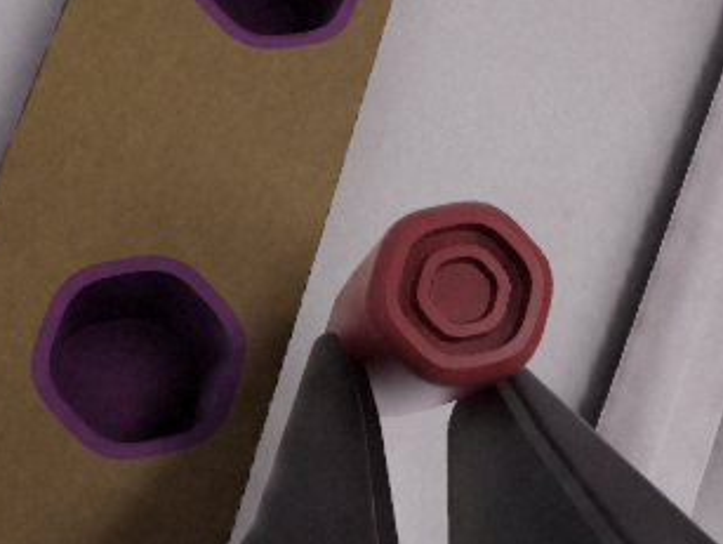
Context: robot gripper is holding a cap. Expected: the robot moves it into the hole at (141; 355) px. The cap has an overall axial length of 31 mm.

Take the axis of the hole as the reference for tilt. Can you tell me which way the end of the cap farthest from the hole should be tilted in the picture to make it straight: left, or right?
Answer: Right
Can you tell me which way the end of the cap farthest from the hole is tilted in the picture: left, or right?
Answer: Left
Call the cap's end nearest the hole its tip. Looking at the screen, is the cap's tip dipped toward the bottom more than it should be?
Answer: No
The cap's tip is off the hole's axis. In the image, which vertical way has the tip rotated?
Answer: Up
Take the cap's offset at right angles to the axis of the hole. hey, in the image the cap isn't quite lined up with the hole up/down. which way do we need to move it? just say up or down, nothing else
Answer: down
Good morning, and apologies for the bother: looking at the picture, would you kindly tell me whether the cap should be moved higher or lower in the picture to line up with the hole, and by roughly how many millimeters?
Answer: Lower, by 1.6 mm
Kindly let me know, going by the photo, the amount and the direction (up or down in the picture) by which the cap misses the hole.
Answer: Up, 1.6 mm
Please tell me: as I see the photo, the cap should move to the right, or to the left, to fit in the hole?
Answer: To the left
